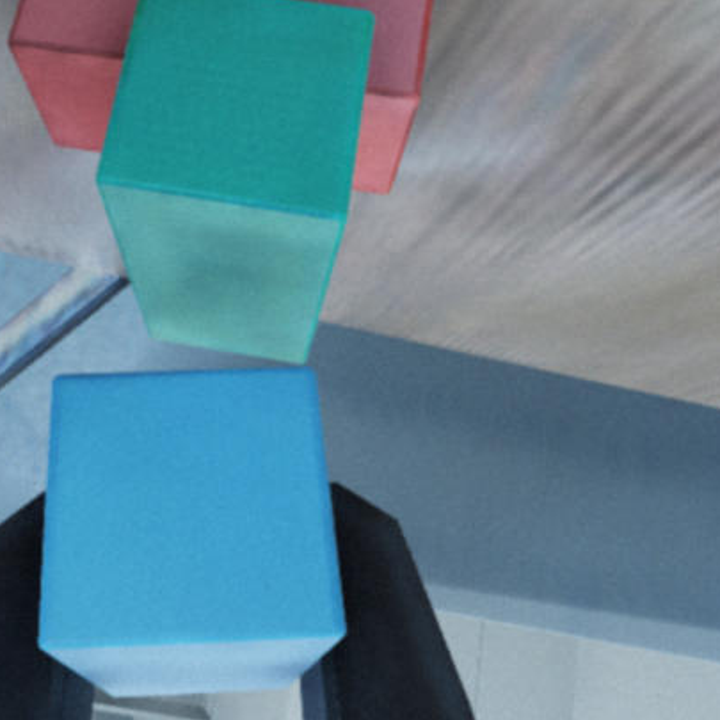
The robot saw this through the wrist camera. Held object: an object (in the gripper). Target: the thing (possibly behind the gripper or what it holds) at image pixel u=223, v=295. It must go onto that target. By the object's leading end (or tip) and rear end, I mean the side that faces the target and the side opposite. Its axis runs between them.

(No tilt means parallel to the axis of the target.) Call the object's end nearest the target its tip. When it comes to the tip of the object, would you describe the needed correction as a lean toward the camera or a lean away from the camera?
Toward
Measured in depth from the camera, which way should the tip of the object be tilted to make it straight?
Toward the camera
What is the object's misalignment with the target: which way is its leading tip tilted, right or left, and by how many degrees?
Left, 12 degrees
